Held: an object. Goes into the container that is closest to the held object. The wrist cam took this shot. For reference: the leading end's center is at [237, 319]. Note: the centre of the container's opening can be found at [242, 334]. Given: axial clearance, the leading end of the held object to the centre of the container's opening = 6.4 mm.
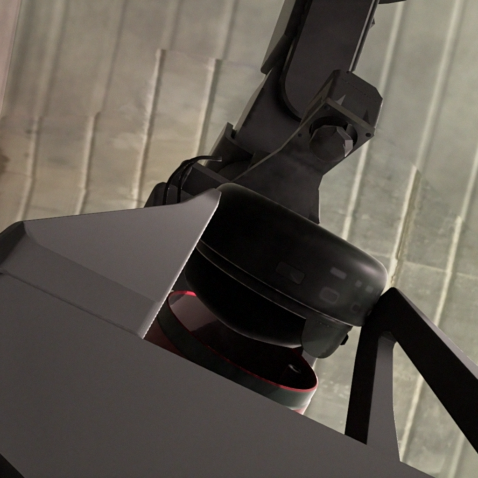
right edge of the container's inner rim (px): [315, 378]
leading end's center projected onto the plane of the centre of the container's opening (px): [228, 335]
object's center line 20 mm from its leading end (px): [264, 271]
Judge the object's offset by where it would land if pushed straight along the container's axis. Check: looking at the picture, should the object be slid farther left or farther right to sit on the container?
Farther right
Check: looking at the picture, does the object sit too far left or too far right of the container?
Too far left
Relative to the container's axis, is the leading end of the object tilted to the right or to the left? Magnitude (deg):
0°
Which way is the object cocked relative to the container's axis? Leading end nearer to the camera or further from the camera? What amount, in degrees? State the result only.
0°
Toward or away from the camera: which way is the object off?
Toward the camera
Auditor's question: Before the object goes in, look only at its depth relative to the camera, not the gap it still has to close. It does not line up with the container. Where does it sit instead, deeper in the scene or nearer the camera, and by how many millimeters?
Nearer the camera, 9.9 mm
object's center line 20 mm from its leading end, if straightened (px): [264, 271]
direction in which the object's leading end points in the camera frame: [-0.48, 0.87, 0.08]
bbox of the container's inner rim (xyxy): [169, 291, 315, 388]
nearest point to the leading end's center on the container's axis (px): [251, 320]
